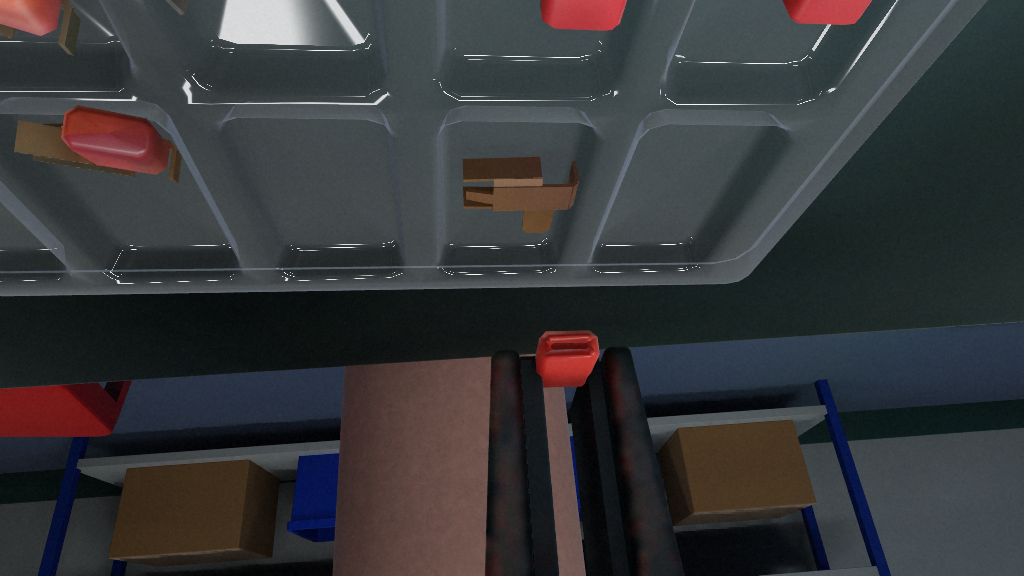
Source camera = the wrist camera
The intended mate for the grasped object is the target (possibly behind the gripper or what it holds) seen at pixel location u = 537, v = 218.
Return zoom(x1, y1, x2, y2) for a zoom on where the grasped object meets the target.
zoom(410, 120, 680, 390)
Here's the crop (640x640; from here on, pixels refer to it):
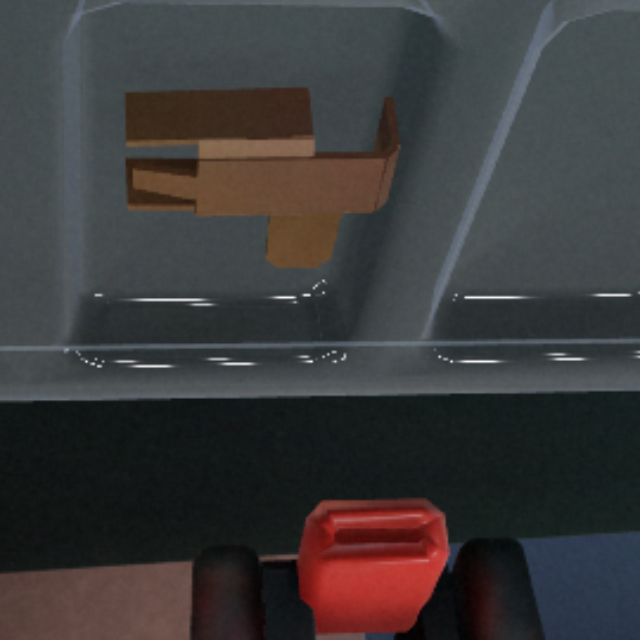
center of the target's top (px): (302, 233)
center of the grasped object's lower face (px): (362, 536)
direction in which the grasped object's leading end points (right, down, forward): [-0.05, -0.88, 0.47]
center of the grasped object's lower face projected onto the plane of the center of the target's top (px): (332, 284)
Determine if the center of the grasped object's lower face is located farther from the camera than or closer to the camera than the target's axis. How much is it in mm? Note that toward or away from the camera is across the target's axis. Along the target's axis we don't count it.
farther, 6 mm
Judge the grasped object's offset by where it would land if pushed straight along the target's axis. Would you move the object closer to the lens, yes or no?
Yes
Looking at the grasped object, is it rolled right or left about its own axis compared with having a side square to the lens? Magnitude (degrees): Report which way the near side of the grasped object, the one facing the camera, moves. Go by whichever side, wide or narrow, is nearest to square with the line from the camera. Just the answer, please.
right, 9°
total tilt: 1°
